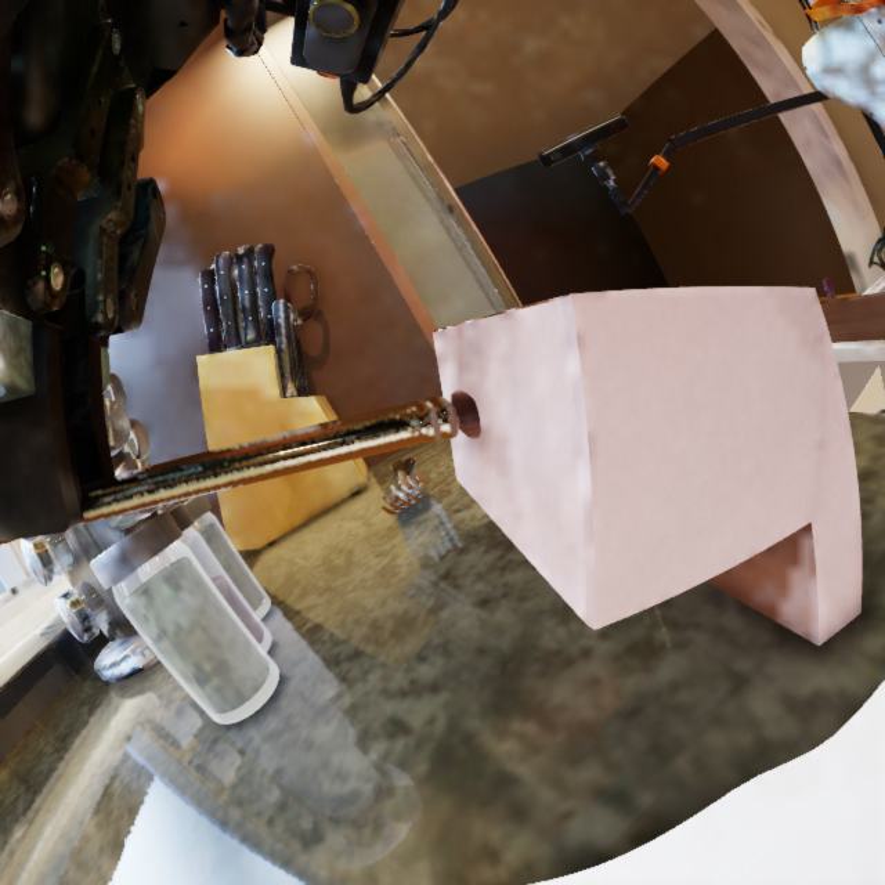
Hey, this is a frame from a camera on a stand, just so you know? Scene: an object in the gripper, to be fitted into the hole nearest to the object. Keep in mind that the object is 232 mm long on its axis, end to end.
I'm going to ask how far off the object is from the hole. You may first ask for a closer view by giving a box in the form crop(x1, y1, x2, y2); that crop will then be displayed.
crop(60, 170, 560, 670)
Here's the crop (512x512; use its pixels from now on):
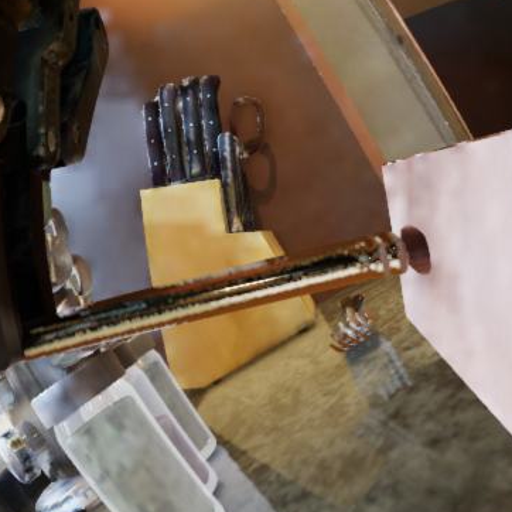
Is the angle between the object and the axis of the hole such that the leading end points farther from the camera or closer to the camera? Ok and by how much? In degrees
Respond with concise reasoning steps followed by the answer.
If it were straight, the object would be seen about 79° from end-on
It's seen about 71° from end-on
Its back end leans 79 - 71 = 8° closer to the camera, so its leading end points farther from the camera
So: Farther, 8°
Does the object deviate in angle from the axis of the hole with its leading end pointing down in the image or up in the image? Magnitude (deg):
Up, 1°
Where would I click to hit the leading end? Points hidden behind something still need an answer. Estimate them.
(397, 250)
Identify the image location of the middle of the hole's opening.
(414, 249)
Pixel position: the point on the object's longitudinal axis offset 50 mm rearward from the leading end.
(147, 310)
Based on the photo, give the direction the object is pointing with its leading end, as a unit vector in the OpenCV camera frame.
[0.93, -0.23, 0.30]
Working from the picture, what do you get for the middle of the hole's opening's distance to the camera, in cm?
9.1 cm
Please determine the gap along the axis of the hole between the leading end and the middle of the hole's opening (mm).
3.4 mm
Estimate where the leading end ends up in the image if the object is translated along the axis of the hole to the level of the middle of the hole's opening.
(413, 247)
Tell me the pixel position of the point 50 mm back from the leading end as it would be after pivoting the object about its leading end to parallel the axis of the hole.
(155, 301)
